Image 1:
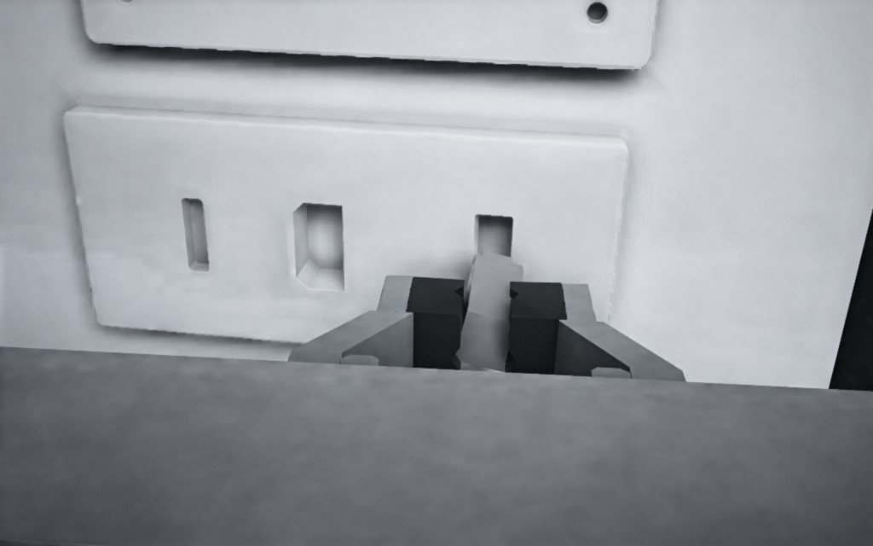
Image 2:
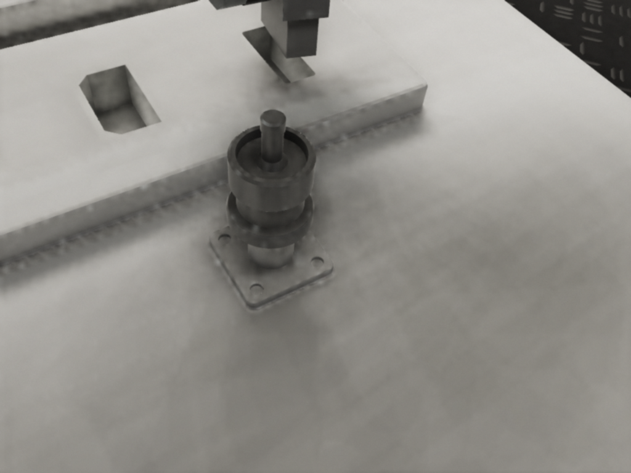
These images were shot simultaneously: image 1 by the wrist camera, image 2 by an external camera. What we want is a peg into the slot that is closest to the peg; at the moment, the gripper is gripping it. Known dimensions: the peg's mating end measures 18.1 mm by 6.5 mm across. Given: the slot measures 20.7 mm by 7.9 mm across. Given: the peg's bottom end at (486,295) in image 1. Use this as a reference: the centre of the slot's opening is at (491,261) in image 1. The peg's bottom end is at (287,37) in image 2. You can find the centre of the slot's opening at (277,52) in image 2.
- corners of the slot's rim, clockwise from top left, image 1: (474,214), (513,217), (507,307), (470,304)
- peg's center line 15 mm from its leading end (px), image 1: (485,320)
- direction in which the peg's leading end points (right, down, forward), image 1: [0.06, -0.30, 0.95]
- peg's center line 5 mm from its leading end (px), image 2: (288,14)
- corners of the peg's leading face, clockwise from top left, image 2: (260,20), (288,17), (316,55), (286,58)
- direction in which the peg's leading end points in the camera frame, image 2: [-0.07, 0.73, 0.68]
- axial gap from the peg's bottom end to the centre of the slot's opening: 6.9 mm
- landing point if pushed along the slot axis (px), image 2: (286,64)
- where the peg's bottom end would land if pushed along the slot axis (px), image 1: (488,280)
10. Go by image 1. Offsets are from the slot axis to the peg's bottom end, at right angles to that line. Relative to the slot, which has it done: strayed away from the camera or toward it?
away
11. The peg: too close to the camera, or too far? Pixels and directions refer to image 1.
Too far
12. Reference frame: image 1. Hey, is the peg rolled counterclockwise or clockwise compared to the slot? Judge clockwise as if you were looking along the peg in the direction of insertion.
clockwise
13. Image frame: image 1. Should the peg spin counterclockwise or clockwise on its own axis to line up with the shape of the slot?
counterclockwise
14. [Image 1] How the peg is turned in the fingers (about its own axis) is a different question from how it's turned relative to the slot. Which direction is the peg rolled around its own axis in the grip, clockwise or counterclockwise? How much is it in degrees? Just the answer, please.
12 deg clockwise
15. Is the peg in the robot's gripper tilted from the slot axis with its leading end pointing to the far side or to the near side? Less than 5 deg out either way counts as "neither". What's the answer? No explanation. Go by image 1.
far side
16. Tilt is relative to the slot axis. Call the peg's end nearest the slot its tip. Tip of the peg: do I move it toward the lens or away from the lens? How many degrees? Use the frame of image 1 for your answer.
Toward the lens, 9°
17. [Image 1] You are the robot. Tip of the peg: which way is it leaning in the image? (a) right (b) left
b
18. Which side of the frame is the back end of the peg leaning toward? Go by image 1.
Right
